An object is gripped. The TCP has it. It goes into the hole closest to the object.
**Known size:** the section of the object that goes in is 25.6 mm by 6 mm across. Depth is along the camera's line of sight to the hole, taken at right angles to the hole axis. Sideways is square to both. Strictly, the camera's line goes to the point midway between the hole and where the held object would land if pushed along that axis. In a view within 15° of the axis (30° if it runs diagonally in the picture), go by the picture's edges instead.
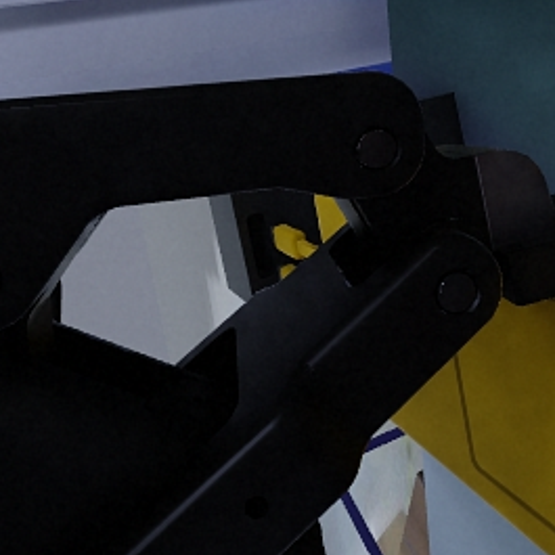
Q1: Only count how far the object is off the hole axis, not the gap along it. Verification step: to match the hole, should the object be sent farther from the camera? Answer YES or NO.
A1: NO
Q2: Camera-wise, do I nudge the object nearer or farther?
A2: nearer
